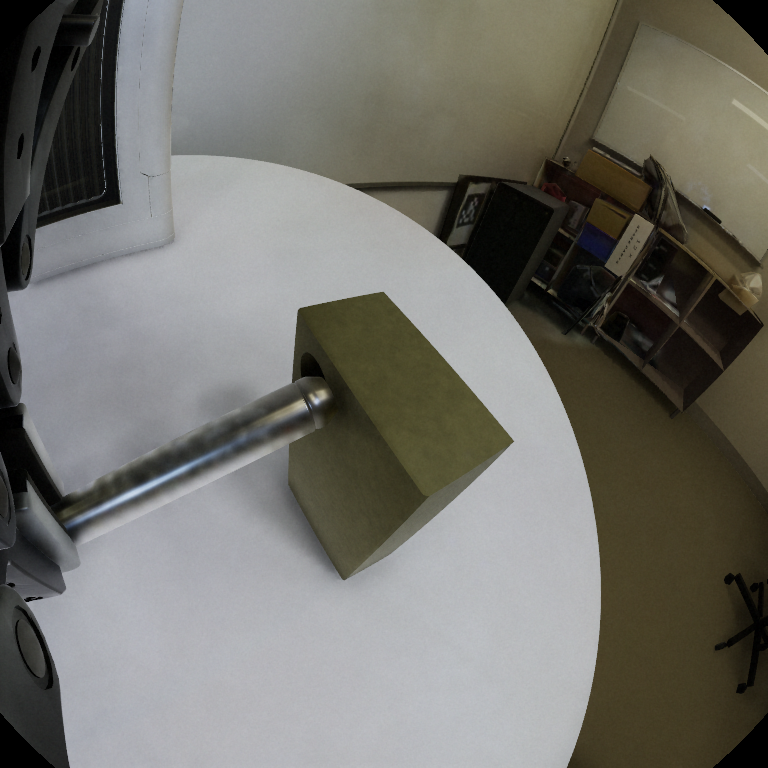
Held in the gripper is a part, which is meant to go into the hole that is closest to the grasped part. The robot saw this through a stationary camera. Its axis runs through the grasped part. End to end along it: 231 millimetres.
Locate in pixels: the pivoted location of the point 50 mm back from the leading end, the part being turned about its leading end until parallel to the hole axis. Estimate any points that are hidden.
(97, 475)
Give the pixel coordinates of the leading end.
(333, 393)
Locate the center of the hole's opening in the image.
(313, 384)
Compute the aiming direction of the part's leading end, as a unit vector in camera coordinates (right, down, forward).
[0.84, -0.38, 0.38]
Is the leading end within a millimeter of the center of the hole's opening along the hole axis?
yes
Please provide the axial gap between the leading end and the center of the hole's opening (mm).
0.3 mm
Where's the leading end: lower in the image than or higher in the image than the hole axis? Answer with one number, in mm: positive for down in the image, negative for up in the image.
3.0
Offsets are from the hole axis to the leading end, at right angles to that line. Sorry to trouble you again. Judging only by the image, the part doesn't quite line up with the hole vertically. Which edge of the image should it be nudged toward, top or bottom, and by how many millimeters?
Top, 3.0 mm
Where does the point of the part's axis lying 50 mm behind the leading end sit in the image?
(116, 489)
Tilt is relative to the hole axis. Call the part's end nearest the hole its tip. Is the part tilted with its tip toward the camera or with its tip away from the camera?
It's tilted 8.0° with its tip toward the camera.
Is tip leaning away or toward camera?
toward
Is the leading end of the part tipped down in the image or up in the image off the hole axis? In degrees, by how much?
up, 4.7°
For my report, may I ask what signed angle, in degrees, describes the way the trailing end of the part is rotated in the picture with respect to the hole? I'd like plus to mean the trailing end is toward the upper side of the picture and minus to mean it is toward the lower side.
-4.7°
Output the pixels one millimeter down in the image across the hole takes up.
4.3
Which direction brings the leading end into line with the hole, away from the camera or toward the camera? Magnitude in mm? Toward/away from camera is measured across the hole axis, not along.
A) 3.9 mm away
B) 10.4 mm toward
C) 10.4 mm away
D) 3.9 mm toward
C
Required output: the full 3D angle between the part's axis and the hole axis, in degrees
9.2°
